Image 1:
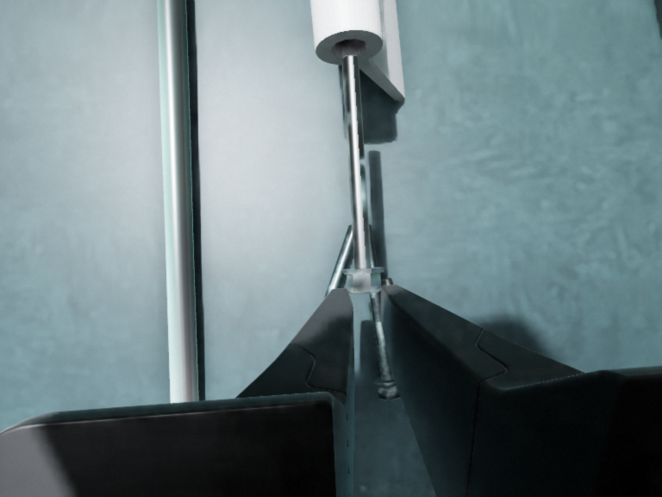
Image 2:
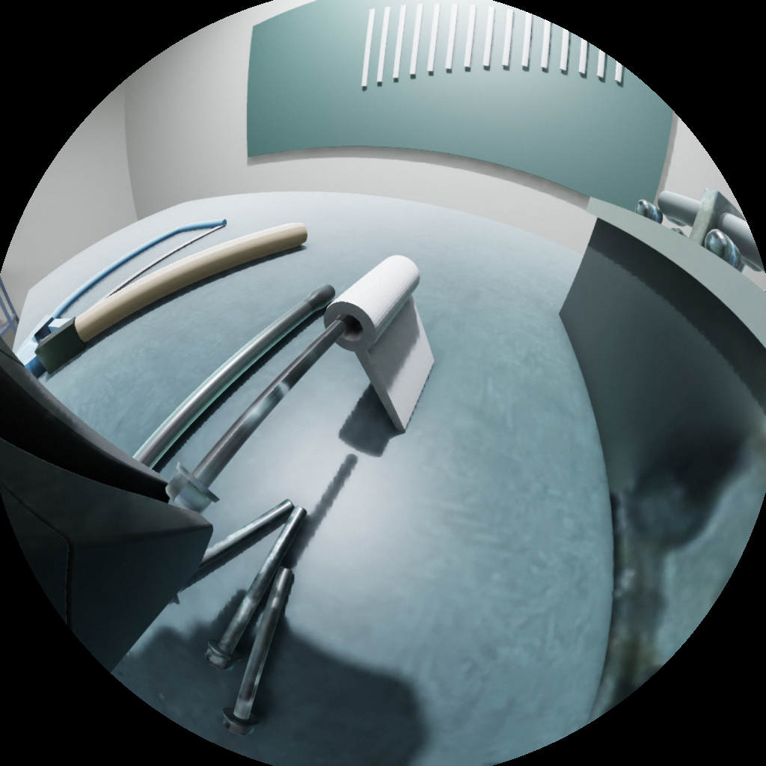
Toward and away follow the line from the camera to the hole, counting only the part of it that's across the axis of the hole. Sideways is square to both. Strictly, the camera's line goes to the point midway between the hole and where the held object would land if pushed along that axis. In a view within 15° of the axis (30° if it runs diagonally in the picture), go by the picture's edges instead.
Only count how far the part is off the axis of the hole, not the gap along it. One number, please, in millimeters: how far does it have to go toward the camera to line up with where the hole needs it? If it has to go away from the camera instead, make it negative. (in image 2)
-2 mm
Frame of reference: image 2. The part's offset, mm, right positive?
-2 mm
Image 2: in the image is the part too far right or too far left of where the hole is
too far left
